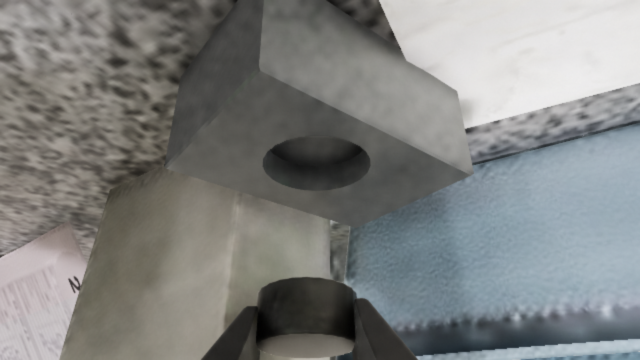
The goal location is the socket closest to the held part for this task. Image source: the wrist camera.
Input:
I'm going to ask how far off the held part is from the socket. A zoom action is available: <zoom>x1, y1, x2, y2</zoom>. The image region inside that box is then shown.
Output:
<zoom>120, 0, 480, 360</zoom>
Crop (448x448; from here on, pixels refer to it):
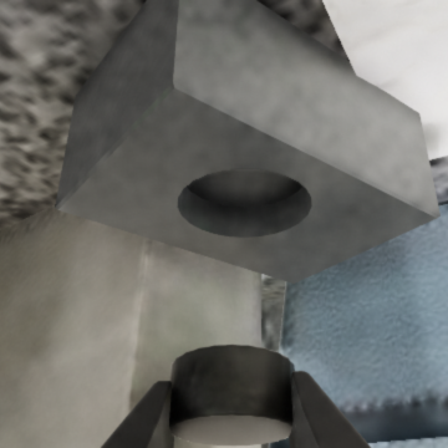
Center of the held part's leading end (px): [232, 366]
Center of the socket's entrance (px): [244, 206]
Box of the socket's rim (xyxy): [177, 168, 311, 237]
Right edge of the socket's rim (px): [311, 206]
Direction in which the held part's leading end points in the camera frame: [0.00, -0.83, 0.56]
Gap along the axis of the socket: 29 mm
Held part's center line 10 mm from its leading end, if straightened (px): [232, 417]
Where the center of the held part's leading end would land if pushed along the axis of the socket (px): [233, 243]

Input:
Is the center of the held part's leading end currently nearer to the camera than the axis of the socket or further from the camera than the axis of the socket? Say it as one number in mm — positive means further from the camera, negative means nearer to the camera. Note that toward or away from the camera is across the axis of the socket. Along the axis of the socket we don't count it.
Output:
17

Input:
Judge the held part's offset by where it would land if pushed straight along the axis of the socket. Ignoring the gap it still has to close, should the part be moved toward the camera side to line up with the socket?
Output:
Yes

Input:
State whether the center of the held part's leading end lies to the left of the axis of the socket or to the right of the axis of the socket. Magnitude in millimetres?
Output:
Left, 2 mm

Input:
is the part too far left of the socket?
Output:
yes

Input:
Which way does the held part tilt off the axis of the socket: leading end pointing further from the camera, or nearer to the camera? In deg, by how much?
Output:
Further, 5 degrees

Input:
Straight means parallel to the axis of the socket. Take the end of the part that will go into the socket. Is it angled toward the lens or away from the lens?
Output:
Away from the lens
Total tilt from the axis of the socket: 6 degrees
